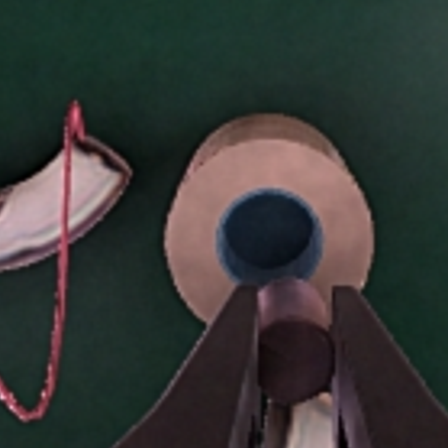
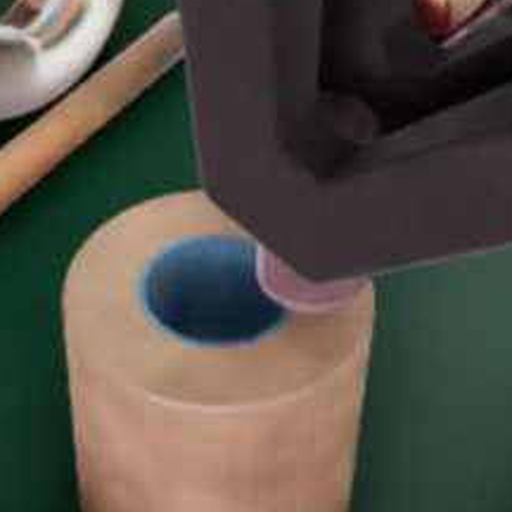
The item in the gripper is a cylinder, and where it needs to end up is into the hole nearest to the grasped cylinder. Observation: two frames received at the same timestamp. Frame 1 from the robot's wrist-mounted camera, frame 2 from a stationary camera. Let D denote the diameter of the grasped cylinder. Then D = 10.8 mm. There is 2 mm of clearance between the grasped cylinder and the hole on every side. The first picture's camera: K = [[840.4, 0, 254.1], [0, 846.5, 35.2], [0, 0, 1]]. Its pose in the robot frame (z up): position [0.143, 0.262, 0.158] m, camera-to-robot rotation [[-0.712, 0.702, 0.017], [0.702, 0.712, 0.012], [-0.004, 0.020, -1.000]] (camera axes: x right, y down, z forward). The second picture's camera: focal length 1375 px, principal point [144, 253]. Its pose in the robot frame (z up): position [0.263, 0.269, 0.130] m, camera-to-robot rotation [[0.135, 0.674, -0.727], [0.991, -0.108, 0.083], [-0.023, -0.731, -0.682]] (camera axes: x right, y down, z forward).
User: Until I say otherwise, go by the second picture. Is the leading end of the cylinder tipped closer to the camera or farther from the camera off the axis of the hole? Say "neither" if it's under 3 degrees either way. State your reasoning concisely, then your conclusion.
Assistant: If it were straight, the cylinder would be seen about 46° from end-on
It's seen about 47° from end-on
Its tail end leans 47 - 46 = 1° farther from the camera, so its leading end points closer to the camera
=> neither

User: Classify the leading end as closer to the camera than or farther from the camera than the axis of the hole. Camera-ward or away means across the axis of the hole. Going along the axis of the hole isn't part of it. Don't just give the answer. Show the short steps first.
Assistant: The second picture: leading end at [312, 278], hole at [217, 288]
The first picture: leading end at [288, 312], hole at [269, 241]
Let g be the gap along the axis, d the offset away from the second picture's camera, and s the offset to the right in the second picture
s ≈ 9.3 mm
In the second picture it looks 1.1 mm out along the axis: 0.71 g + 0.7 d - 0.03 s = 1.1
In the first picture it looks 2.2 mm across the axis (right is positive): 0.88 d + 0.47 s = 2.2
Solving: g = 4.4 mm, d = -2.5 mm
=> Closer

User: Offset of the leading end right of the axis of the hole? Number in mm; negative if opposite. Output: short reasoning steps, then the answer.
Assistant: Leading end at [312, 278], hole at [217, 288]
Gap along the axis ≈ 4.4 mm
Pushed straight in, it lands at [309, 311]
Its miss has a component of 92.9 px right
Scale that way ≈ 10.01 px/mm
Offset = 92.9 / 10.01 = 9.3 mm
=> +9.3
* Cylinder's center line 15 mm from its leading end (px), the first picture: [292, 350]
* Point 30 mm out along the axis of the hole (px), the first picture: [273, 310]
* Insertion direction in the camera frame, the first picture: [0.00, -0.02, 1.00]
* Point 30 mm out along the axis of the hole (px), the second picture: [222, 40]
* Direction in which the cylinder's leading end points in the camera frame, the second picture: [0.04, 0.74, 0.67]
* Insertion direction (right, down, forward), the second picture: [0.02, 0.73, 0.68]
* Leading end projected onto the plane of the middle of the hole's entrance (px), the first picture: [287, 302]

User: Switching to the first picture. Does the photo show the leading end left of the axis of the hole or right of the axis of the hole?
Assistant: Right
